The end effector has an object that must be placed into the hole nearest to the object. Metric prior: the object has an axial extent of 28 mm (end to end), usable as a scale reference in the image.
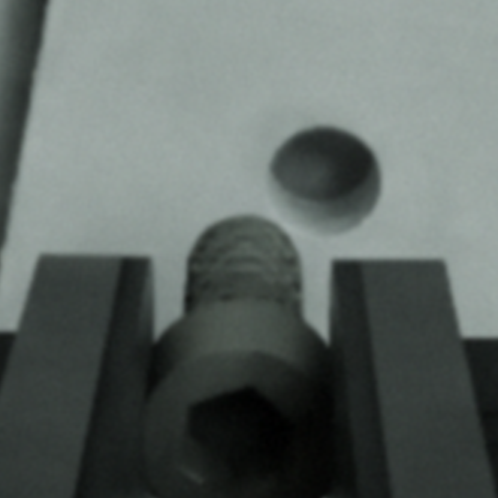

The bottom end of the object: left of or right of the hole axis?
left
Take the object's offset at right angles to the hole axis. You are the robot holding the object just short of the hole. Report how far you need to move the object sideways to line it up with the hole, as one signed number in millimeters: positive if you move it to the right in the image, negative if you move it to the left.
+6.0 mm
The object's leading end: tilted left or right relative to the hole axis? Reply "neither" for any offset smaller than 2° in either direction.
neither
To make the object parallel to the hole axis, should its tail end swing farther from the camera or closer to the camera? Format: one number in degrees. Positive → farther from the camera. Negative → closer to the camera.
-3.0
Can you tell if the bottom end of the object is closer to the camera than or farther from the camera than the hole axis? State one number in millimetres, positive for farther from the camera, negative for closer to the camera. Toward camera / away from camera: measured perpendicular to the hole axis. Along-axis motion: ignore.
-0.6
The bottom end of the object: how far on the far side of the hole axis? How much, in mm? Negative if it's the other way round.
-0.6
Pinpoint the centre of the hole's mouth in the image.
x=323, y=183
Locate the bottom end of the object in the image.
x=244, y=269
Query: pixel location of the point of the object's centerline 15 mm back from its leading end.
x=242, y=357
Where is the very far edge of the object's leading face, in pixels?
x=248, y=323
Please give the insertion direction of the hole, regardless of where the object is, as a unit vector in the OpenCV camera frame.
[0.01, -0.23, 0.97]
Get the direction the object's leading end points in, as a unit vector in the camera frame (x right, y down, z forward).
[0.02, -0.28, 0.96]
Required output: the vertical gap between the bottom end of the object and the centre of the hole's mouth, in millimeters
21.3
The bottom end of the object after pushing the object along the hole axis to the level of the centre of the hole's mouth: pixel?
x=245, y=179
